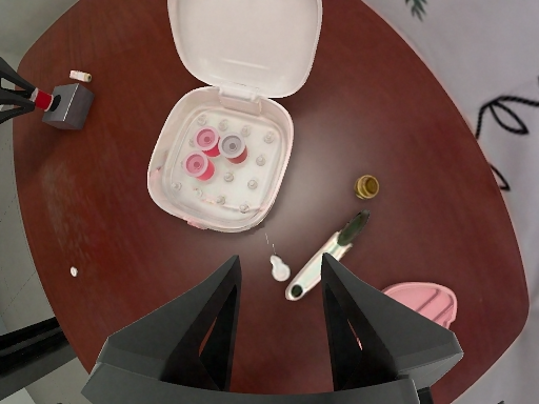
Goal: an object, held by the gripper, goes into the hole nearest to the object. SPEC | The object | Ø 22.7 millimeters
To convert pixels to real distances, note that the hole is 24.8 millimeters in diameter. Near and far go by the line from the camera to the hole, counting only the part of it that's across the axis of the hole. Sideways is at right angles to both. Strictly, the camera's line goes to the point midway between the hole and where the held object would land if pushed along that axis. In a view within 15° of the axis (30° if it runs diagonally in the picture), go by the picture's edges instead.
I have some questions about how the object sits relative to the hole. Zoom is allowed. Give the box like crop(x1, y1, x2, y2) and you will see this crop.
crop(0, 40, 110, 150)
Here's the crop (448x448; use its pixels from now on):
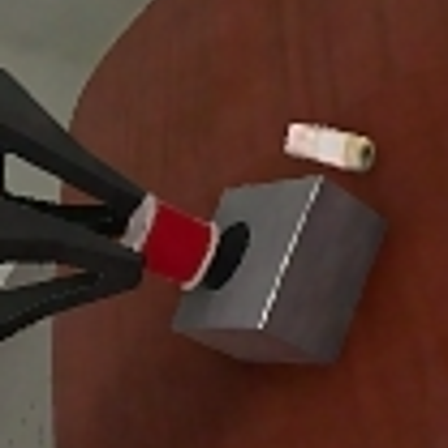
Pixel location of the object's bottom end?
(201, 256)
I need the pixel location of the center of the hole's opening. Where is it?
(225, 256)
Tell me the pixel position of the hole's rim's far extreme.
(211, 248)
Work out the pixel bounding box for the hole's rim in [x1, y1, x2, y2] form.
[203, 221, 249, 291]
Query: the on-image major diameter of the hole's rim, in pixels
78 px
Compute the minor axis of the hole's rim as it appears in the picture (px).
32 px
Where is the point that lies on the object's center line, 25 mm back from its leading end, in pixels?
(142, 231)
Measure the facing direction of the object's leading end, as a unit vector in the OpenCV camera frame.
[0.20, 0.07, 0.98]
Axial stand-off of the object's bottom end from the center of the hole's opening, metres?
0.008 m
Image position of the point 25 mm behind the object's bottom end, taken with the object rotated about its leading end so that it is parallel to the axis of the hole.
(147, 227)
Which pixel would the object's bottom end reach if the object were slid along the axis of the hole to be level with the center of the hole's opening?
(218, 265)
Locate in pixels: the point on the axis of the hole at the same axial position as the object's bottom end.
(209, 246)
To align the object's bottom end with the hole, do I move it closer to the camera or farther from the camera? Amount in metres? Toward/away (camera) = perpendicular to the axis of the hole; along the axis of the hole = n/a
Can't tell exactly from this view: somewhere between 0.005 m closer and 0.009 m farther. A closer look or another angle would help.
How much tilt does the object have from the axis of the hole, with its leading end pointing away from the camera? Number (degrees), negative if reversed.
-7
